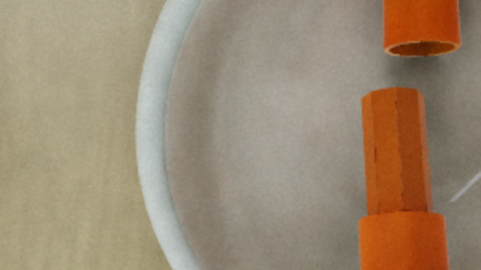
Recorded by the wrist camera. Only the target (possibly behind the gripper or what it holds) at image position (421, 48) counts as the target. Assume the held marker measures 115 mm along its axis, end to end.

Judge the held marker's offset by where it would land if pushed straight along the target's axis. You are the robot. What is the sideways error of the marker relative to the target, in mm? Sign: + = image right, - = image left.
-6.8 mm

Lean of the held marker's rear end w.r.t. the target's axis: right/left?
Right

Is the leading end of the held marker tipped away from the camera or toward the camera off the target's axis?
Away

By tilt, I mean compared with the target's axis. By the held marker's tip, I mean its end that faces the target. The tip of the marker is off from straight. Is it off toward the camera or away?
away

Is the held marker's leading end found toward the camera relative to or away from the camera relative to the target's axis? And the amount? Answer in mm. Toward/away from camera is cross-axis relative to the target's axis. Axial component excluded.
Toward, 10.3 mm

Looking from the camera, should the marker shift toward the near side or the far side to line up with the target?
Far side

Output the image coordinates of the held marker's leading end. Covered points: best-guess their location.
(392, 97)

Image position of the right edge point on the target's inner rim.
(455, 47)

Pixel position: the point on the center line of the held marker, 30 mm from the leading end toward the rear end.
(401, 233)

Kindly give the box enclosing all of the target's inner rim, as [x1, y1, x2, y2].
[389, 41, 455, 55]

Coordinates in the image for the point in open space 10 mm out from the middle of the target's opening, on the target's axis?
(423, 91)

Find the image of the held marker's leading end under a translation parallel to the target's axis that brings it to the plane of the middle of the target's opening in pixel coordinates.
(390, 40)

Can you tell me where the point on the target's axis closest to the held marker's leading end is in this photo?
(423, 103)

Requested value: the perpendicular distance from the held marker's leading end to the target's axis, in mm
12.3 mm
